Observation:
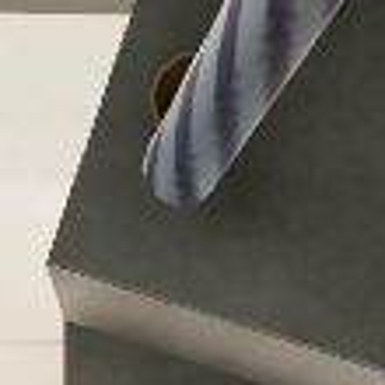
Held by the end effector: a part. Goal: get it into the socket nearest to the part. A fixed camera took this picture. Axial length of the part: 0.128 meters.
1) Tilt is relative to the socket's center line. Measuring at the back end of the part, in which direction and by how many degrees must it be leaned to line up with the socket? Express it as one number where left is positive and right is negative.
+9°
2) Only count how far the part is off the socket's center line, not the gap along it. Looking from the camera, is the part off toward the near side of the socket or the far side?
Near side
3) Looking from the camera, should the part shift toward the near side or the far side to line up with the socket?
Far side
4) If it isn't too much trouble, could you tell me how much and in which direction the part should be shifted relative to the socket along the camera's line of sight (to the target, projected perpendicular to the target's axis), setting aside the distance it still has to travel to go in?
8.9 mm away from the camera
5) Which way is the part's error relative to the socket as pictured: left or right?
Left
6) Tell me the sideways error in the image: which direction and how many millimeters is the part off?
Left, 0.8 mm
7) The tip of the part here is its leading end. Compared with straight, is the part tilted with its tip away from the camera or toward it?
It's tilted with its tip toward the camera.
